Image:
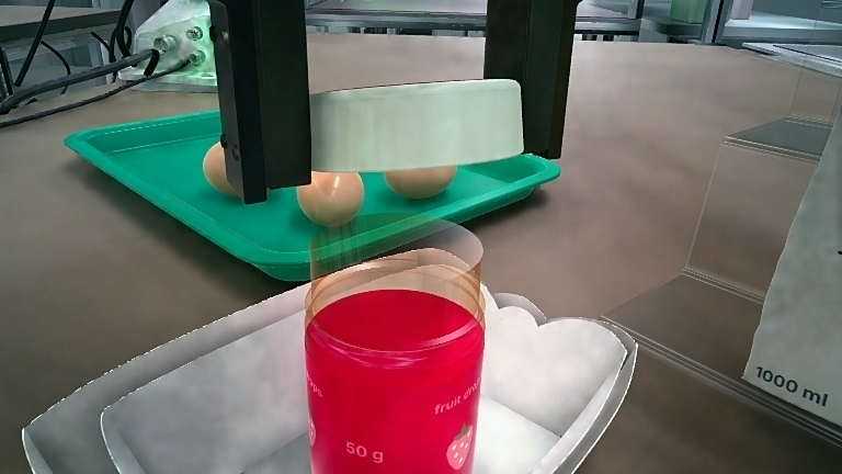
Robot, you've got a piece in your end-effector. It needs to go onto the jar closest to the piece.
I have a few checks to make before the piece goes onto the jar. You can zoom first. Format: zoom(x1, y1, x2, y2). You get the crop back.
zoom(180, 0, 580, 400)
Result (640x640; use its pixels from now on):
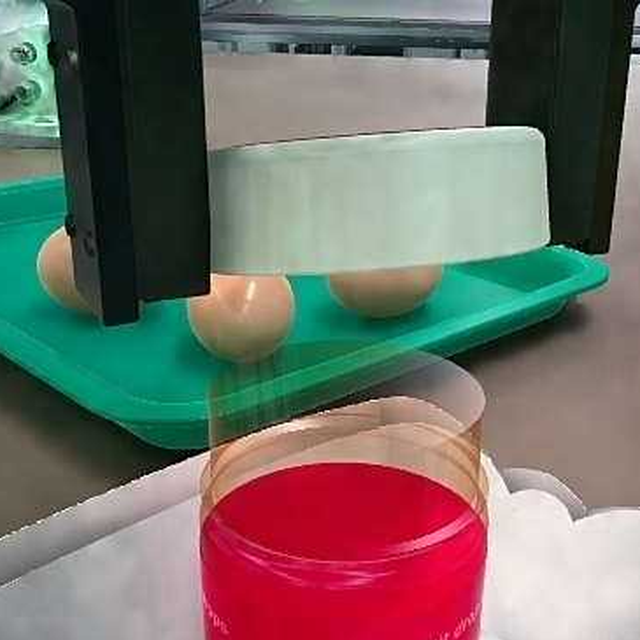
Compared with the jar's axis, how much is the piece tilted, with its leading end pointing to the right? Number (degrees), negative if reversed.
6
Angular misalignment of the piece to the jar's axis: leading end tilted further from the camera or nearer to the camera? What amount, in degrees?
nearer, 12°
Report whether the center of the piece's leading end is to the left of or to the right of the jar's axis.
right
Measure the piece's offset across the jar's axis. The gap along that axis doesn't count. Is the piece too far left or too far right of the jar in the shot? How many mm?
Right, 4.3 mm
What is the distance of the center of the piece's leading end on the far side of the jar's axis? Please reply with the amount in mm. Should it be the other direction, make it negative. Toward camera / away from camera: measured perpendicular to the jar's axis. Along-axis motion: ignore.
-1.1
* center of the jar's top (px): (347, 390)
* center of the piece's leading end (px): (375, 254)
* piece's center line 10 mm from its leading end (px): (370, 190)
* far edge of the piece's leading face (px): (376, 241)
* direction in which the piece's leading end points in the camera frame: [0.07, 0.97, 0.21]
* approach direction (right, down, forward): [-0.03, 0.91, 0.41]
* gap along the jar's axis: 24.6 mm
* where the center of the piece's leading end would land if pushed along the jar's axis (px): (372, 393)
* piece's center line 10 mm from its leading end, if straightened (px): (376, 192)
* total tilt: 13°
